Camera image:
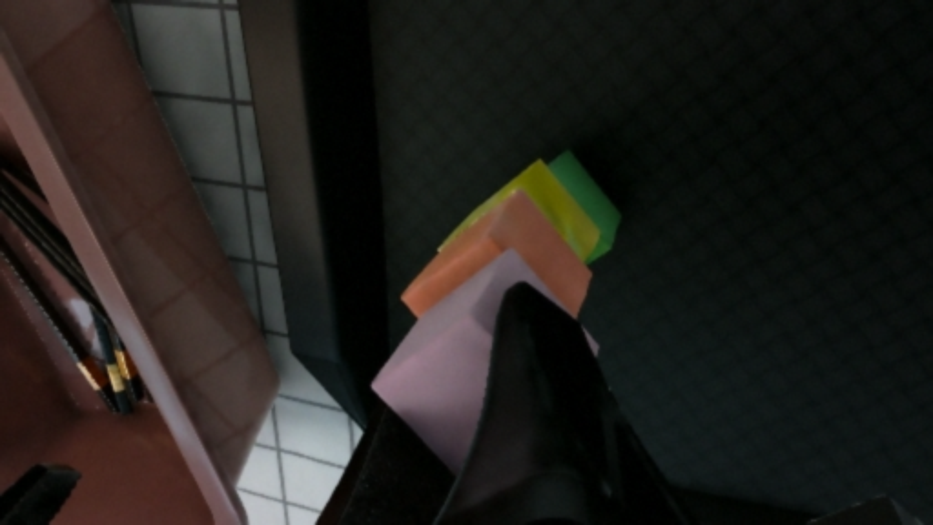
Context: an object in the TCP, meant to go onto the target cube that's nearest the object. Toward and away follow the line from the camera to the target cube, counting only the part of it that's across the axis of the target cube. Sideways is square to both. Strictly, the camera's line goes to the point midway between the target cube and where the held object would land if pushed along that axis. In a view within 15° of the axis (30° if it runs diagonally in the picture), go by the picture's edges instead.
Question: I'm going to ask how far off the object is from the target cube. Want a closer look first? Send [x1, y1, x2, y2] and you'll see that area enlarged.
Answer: [310, 120, 680, 490]
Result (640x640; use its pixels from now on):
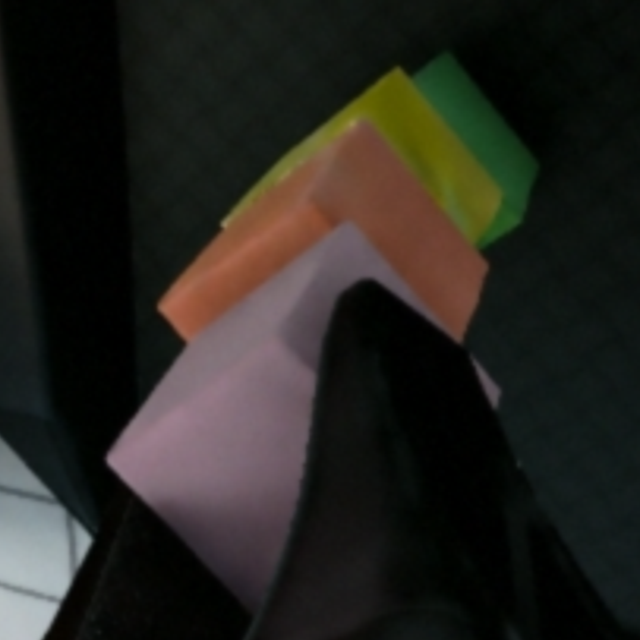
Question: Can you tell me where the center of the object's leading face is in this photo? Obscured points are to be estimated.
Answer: [342, 361]
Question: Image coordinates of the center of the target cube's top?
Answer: [298, 337]
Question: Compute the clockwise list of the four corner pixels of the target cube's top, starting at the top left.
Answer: [151, 308], [305, 191], [456, 368], [293, 467]
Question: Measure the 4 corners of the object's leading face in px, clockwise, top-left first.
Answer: [192, 335], [349, 216], [503, 389], [336, 490]
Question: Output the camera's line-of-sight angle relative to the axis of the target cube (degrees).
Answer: 34°
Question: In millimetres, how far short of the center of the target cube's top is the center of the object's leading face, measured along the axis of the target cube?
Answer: 3 mm
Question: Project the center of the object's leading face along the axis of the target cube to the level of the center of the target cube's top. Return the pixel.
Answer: [347, 353]
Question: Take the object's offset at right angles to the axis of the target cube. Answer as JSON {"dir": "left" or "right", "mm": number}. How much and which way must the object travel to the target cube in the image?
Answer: {"dir": "left", "mm": 8}
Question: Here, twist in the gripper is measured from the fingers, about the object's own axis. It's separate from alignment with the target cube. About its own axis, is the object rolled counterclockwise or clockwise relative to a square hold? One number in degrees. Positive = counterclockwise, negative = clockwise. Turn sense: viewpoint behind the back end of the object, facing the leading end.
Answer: 0
